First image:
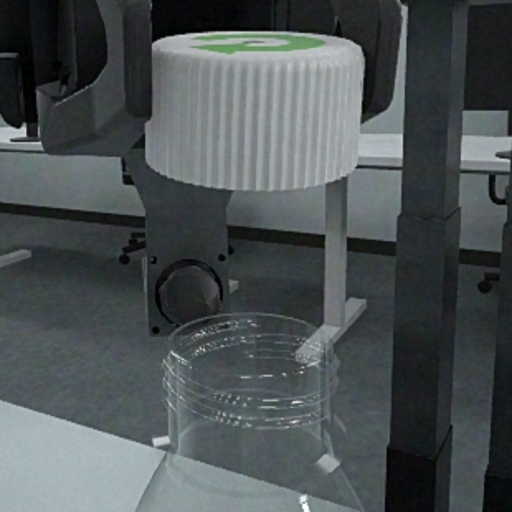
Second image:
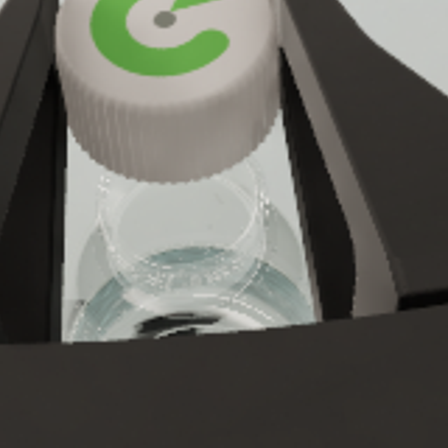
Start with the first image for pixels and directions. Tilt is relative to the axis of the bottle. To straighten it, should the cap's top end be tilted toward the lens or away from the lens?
Away from the lens, 10 degrees.
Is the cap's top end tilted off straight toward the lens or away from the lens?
Toward the lens, 10 degrees.
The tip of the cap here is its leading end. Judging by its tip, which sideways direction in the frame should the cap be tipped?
Right
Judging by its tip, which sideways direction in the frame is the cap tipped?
Left
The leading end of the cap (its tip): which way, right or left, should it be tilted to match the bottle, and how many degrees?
Right, 2°
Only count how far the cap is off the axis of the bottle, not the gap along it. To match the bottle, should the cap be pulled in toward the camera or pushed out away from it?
Pushed out
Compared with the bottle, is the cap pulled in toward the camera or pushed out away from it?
Pulled in
